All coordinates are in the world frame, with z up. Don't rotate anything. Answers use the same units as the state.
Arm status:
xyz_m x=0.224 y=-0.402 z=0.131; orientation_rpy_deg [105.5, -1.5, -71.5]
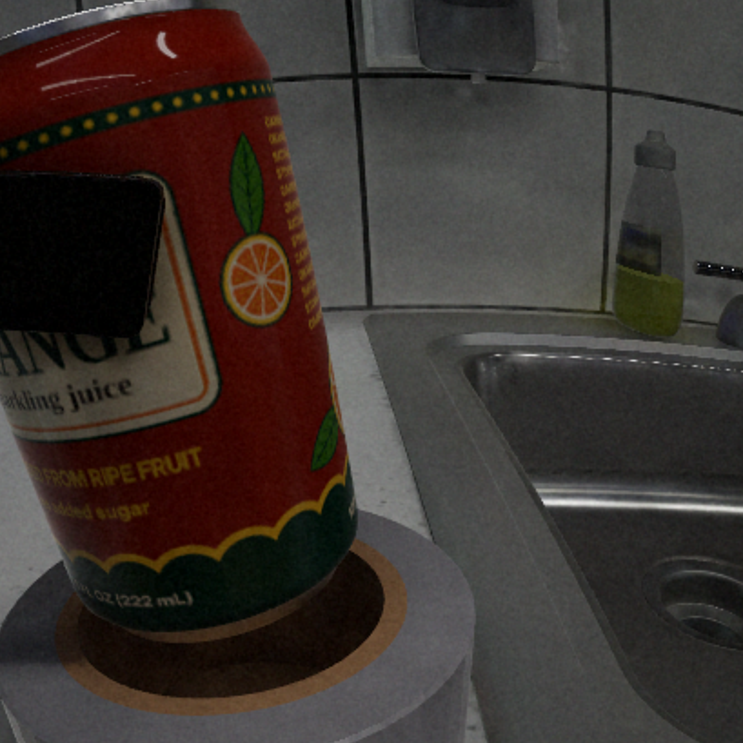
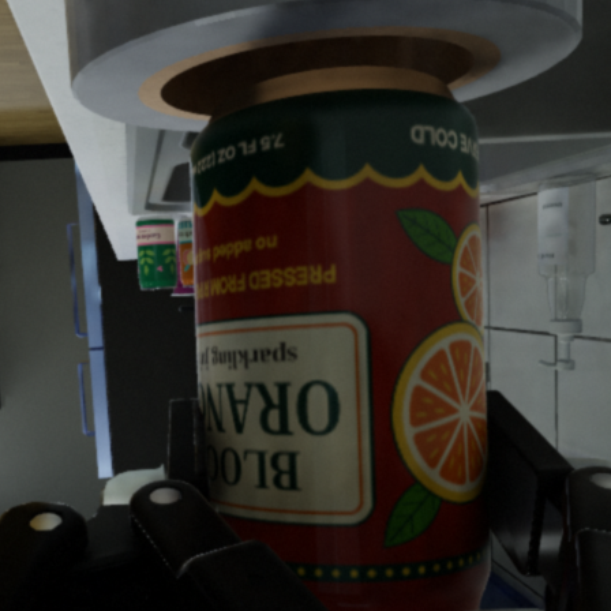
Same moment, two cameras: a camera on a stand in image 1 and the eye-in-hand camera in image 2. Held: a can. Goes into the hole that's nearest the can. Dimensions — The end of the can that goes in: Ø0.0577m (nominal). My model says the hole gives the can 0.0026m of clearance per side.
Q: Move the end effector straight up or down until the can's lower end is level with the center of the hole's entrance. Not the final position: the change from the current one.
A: x=0.000 y=0.000 z=-0.005
